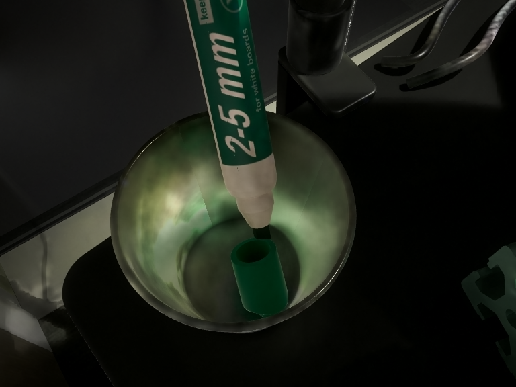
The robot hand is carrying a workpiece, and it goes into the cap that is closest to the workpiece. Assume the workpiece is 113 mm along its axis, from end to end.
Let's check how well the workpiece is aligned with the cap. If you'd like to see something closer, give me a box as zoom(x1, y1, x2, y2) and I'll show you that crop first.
zoom(180, 160, 330, 310)
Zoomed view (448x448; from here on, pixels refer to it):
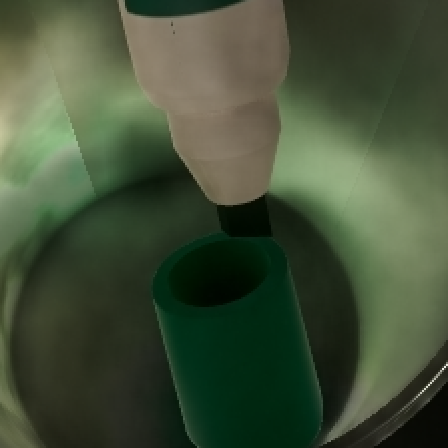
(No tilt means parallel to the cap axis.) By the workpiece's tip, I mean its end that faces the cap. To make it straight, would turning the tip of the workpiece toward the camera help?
No
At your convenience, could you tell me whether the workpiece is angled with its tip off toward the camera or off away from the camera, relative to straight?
Toward
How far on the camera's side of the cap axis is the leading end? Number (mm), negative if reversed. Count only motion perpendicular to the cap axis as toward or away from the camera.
3.3
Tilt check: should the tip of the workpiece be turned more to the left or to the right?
right
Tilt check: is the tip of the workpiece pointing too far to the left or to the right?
left
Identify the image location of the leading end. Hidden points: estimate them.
x=253, y=238
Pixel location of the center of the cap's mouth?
x=218, y=272
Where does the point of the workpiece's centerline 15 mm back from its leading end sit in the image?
x=229, y=119
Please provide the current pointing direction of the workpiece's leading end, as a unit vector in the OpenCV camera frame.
[0.18, 0.90, 0.40]
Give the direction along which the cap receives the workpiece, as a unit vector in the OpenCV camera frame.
[0.22, 0.84, 0.49]
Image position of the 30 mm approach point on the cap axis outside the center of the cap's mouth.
x=155, y=50
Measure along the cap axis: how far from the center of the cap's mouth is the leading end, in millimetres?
5.6 mm
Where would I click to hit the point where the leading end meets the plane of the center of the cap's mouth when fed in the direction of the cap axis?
x=263, y=277
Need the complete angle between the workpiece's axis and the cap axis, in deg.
7
